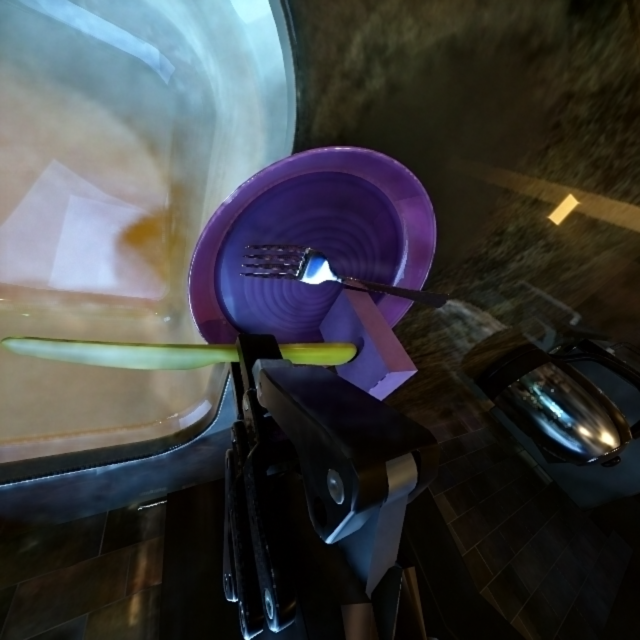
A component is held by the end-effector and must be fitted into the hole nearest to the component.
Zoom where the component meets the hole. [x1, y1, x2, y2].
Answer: [260, 300, 380, 420]
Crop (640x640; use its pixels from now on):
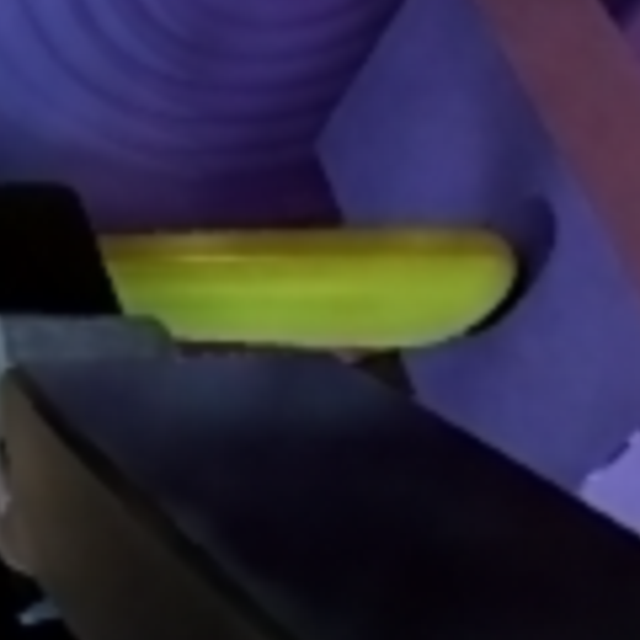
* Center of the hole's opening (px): [499, 264]
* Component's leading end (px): [500, 288]
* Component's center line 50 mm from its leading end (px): [174, 284]
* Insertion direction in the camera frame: [0.85, 0.07, 0.52]
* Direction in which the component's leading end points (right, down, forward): [0.86, 0.08, 0.50]
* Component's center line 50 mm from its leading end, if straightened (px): [177, 292]
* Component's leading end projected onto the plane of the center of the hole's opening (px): [507, 288]

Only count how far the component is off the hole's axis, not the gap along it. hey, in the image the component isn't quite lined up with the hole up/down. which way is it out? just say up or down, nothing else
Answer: down

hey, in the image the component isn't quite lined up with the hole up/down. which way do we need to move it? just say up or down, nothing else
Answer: up

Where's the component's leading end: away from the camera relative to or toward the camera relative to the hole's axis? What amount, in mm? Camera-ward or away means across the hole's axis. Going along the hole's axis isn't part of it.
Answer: Toward, 1.6 mm

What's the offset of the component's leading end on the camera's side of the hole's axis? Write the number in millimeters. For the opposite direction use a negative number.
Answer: 1.6
